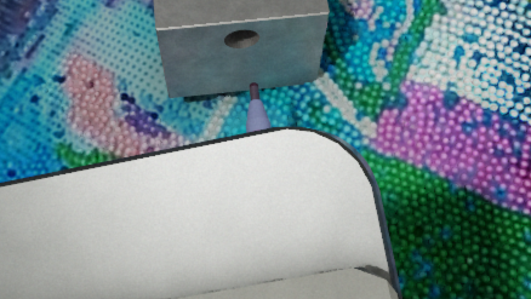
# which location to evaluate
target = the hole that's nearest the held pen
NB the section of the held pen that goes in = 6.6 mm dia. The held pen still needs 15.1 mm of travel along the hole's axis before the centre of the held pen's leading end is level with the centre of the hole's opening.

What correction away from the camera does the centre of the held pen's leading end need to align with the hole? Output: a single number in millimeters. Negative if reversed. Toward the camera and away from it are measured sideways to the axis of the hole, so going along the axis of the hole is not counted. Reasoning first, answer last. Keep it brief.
Leading end at x=253, y=84, hole at x=241, y=39
Gap along the axis ≈ 15.1 mm
Pushed straight in, it lands at x=247, y=37
Its miss has a component of 0.7 px toward the camera
Scale that way ≈ 1.79 px/mm
Offset = 0.7 / 1.79 = 0.4 mm
So: 0.4
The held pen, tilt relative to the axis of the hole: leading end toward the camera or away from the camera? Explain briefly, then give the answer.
Leading end at x=253, y=84
10 mm back along its center line: x=257, y=115
If it were straight, that would be at x=258, y=117
The difference has a component of 1.6 px toward the camera
At about 1.56 px/mm, that's 1.6 / 1.56 = 1.0 mm
Its back end leans asin(1.0 / 10) = 6° that way, so its leading end points away from the camera
So: Away
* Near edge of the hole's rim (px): x=240, y=30
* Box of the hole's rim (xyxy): [224, 29, 259, 48]
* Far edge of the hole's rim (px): x=243, y=48
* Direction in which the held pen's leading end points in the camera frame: [-0.10, -0.83, 0.55]
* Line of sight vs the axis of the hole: 59°
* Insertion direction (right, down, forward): [-0.12, -0.88, 0.46]
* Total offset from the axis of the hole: 1.6 mm
